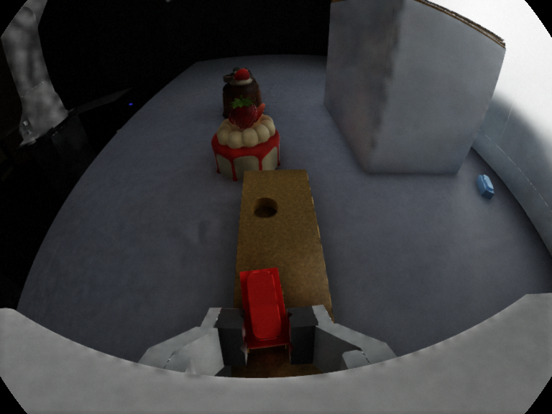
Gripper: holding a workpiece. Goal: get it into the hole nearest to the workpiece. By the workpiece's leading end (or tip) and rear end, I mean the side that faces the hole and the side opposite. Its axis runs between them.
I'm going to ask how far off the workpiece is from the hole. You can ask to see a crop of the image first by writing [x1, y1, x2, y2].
[230, 240, 380, 390]
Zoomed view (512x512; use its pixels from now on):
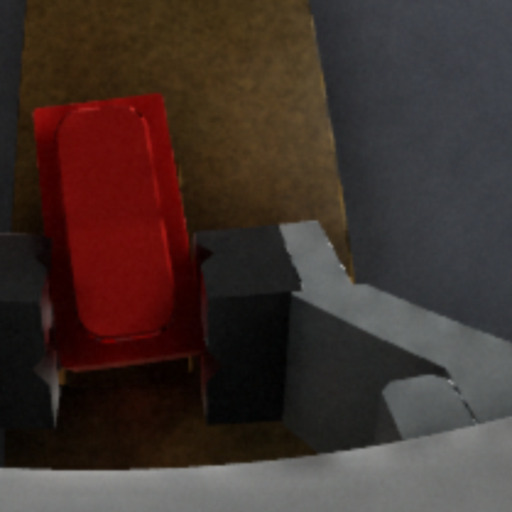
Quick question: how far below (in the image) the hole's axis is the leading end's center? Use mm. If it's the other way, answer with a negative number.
-0.9
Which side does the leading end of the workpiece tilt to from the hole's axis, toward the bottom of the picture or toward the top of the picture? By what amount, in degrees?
4.2° up
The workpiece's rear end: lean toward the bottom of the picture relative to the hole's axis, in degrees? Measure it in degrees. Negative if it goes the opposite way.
4.2
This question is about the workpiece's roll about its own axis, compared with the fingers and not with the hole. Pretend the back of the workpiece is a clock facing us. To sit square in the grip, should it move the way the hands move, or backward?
It should move the way the hands move, 6.4°.
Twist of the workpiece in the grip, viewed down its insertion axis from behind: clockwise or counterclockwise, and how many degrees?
Counterclockwise 6.4°
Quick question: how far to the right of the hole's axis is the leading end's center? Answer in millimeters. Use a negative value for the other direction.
0.1
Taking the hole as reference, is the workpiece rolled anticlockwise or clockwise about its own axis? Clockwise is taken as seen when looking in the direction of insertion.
Anticlockwise
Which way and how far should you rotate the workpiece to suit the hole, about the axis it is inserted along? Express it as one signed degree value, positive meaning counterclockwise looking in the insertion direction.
-6.8°
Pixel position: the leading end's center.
(118, 242)
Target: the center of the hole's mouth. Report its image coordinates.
(121, 269)
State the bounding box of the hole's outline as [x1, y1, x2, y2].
[56, 158, 192, 385]
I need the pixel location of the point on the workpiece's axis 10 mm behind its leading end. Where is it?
(114, 225)
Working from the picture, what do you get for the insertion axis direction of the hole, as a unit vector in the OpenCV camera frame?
[0.01, 0.68, 0.74]
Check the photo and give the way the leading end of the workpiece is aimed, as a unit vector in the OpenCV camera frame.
[0.00, 0.62, 0.79]
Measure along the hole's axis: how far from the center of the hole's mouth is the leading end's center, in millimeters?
Hard to tell when looking along the axis: probably 1 to 13 mm. A side view would settle it.
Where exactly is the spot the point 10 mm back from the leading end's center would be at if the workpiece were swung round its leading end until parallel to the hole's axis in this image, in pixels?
(113, 219)
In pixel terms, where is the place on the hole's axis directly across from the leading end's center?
(117, 249)
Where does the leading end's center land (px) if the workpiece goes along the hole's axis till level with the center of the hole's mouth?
(122, 263)
